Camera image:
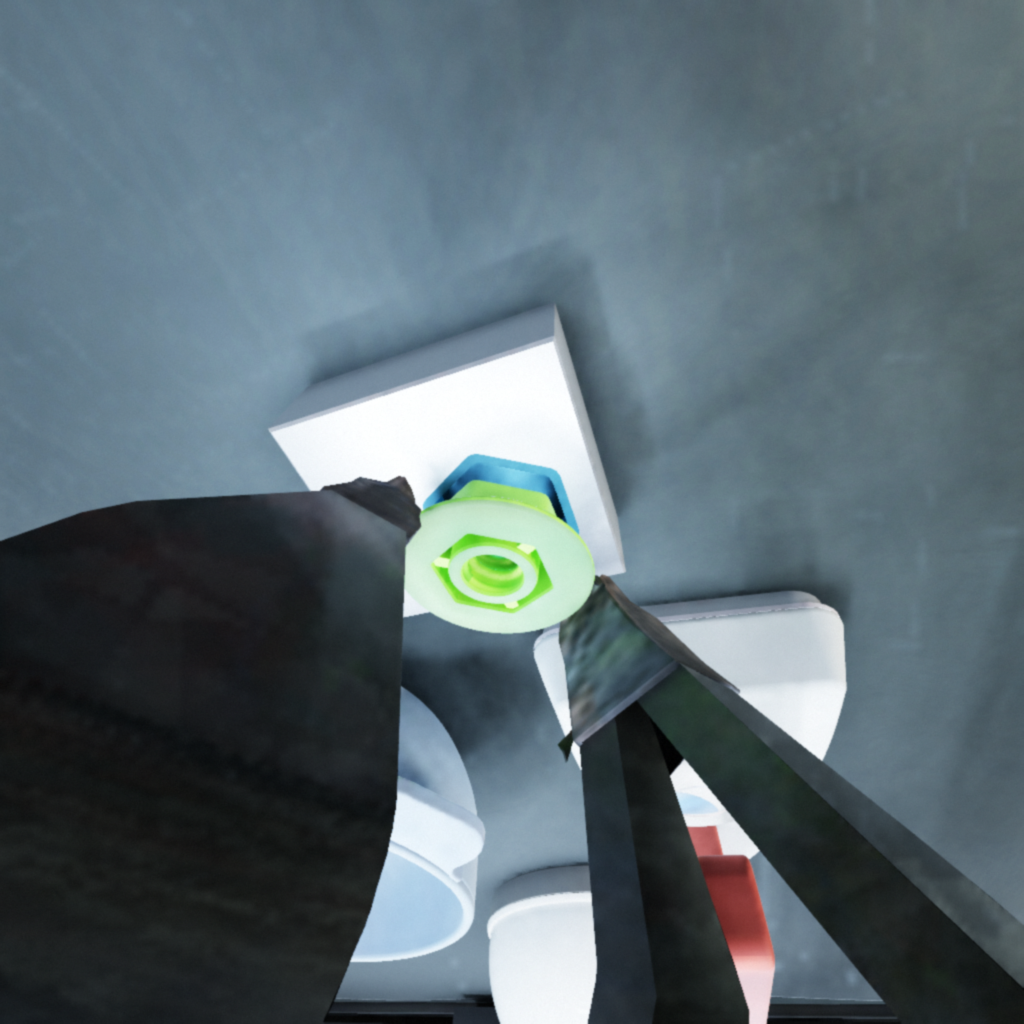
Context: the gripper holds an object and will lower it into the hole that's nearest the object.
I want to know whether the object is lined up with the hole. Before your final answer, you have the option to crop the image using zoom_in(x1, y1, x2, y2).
zoom_in(330, 400, 600, 670)
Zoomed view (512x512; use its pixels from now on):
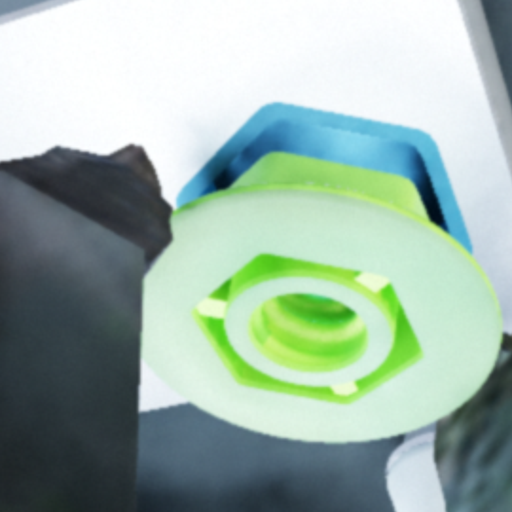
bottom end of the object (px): (322,246)
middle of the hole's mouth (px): (325,228)
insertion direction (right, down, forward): [0.07, -0.59, 0.80]
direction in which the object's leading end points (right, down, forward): [0.10, -0.68, 0.73]
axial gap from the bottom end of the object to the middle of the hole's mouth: 2.9 mm
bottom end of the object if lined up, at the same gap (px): (322,244)
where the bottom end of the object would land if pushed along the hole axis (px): (324,229)
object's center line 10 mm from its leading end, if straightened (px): (313,311)
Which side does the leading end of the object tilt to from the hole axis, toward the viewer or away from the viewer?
toward
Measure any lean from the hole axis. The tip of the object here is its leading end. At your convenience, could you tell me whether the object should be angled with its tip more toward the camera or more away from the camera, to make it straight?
Away
